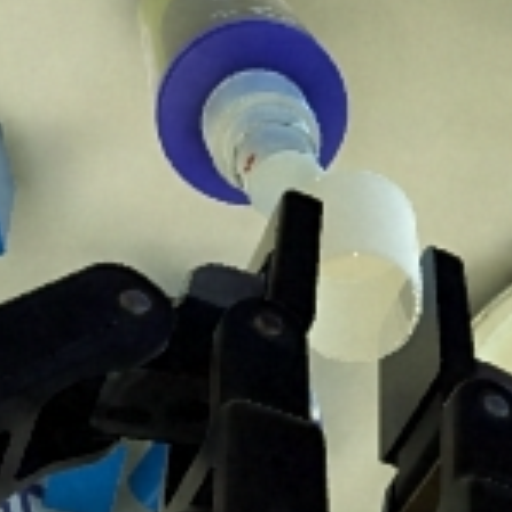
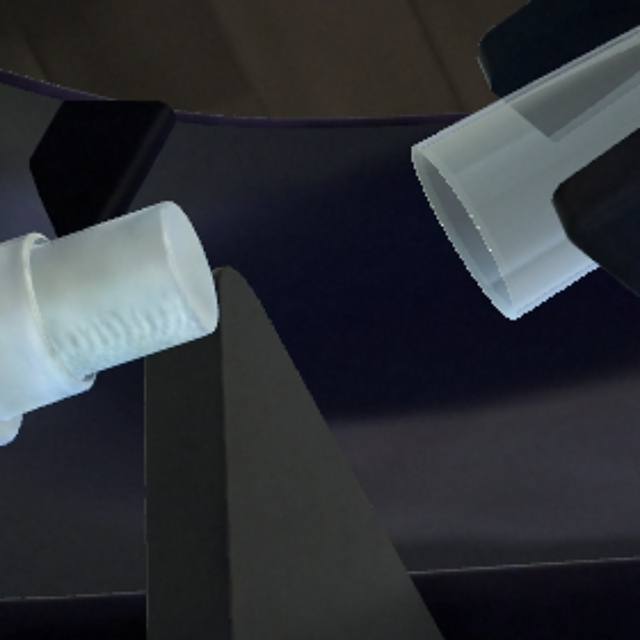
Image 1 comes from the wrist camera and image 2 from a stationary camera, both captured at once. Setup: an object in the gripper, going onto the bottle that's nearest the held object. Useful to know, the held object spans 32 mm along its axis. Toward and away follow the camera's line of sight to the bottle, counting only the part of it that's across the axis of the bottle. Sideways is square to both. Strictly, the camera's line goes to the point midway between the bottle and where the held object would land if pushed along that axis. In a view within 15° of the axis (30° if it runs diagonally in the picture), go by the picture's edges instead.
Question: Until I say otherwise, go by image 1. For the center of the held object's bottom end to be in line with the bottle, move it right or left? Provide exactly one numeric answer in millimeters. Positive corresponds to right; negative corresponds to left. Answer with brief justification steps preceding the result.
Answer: Leading end at [350, 228], bottle at [287, 187]
Gap along the axis ≈ 32.7 mm
Pushed straight on, it lands at [317, 169]
Its miss has a component of 35.0 px right
Scale that way ≈ 4.6 px/mm
Offset = 35.0 / 4.6 = 7.6 mm
So: -7.6

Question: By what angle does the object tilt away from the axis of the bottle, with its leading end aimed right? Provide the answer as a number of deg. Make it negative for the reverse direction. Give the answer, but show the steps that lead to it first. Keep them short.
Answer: Leading end at [350, 228]
30 mm back along its center line: [357, 305]
If it were straight, that would be at [391, 298]
The difference has a component of 33.1 px left
At about 6.08 px/mm, that's 33.1 / 6.08 = 5.4 mm
Its rear end leans asin(5.4 / 30) = 10° that way, so its leading end points right
So: 10

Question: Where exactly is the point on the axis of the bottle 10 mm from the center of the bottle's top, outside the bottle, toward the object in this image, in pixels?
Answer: [295, 204]

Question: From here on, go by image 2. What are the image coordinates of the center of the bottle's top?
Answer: [193, 265]

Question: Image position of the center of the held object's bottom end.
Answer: [463, 233]

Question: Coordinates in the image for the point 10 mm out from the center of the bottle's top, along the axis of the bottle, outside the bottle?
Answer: [267, 238]

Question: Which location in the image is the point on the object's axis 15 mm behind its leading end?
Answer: [570, 170]

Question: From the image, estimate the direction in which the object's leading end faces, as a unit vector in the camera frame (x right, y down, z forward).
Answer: [-0.83, 0.49, 0.25]

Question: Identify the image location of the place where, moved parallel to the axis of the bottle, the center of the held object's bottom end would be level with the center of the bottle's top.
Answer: [217, 319]
